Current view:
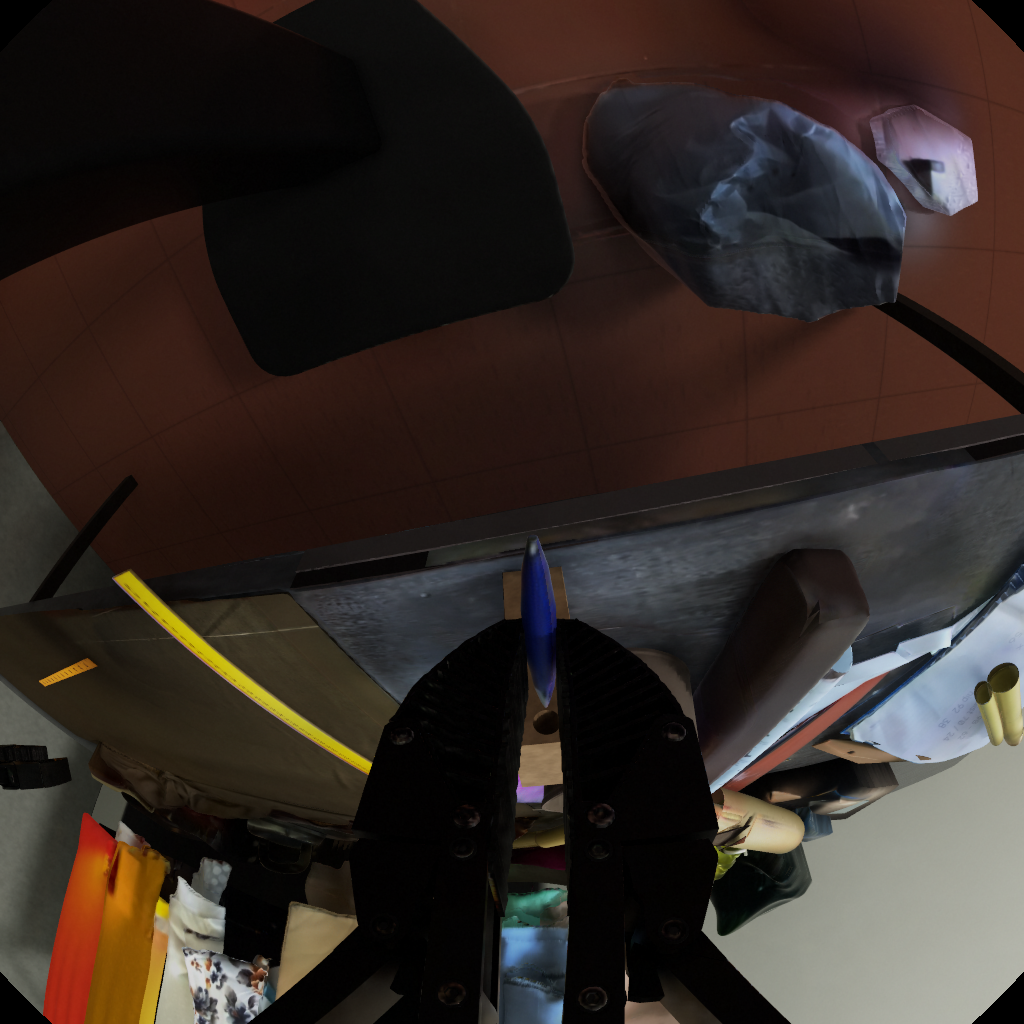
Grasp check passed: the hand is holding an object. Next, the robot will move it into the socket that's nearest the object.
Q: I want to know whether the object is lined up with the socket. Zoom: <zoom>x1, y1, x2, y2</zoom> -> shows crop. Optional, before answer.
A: <zoom>500, 660, 600, 760</zoom>
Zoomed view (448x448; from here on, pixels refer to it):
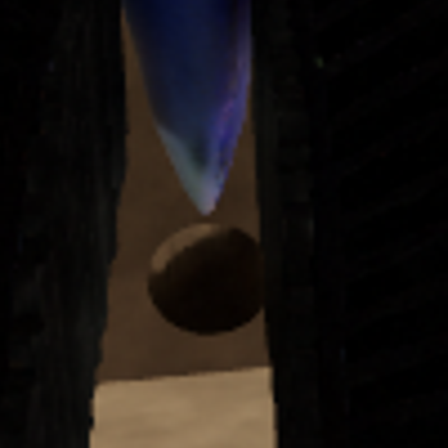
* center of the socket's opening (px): (210, 278)
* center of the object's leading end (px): (205, 206)
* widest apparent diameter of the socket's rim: 126 px
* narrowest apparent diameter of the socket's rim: 110 px
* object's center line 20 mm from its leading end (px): (197, 93)
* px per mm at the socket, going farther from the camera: 10.8
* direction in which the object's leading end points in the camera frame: [0.09, 0.75, 0.66]
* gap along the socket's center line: 6.4 mm
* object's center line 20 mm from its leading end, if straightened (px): (195, 88)
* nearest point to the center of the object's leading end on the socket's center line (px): (207, 246)
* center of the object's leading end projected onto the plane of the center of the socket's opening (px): (208, 239)

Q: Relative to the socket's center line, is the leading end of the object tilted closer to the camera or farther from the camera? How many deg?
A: 1° farther

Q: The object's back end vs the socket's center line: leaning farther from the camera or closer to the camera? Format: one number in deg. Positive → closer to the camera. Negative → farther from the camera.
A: 1

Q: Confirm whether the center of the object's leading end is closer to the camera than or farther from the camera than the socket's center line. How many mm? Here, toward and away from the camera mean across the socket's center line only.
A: 3.6 mm farther

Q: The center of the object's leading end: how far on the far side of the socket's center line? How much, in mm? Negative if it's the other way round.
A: 3.6

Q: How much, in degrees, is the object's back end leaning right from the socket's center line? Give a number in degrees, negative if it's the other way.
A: 0
